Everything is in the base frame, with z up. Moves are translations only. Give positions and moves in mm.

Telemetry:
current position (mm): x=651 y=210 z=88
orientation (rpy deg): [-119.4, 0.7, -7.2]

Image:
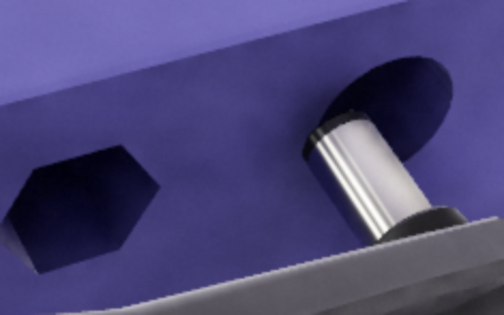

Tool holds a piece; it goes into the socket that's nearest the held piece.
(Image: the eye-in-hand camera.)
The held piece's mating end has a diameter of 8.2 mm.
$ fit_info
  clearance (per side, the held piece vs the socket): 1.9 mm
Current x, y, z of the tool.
x=651 y=210 z=88
